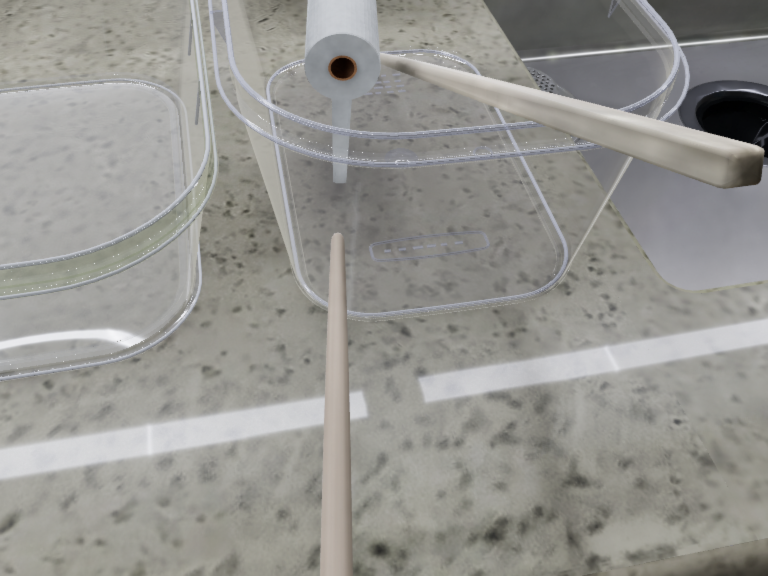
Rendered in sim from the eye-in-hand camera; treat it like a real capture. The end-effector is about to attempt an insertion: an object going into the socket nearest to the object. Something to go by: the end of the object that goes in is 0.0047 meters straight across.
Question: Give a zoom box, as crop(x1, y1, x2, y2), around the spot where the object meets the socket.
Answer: crop(140, 0, 520, 380)
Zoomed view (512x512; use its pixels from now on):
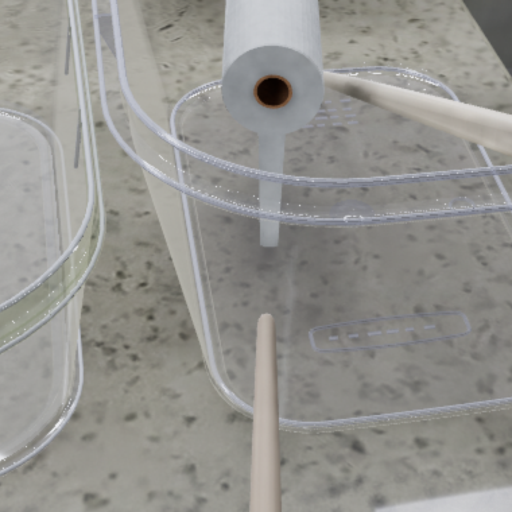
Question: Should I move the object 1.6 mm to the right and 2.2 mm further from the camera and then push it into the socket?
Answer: No. That move goes the wrong way. Shift the object 1.6 mm to the right and 2.2 mm nearer to the camera. Then slide it straight in.
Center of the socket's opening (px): (273, 91)
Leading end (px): (266, 316)
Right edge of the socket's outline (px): (289, 92)
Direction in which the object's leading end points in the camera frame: [-0.04, -0.72, 0.69]
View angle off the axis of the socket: 31°
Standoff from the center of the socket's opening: 77.4 mm
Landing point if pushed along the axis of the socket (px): (266, 99)
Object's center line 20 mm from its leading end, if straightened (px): (266, 392)
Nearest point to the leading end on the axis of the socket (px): (274, 308)
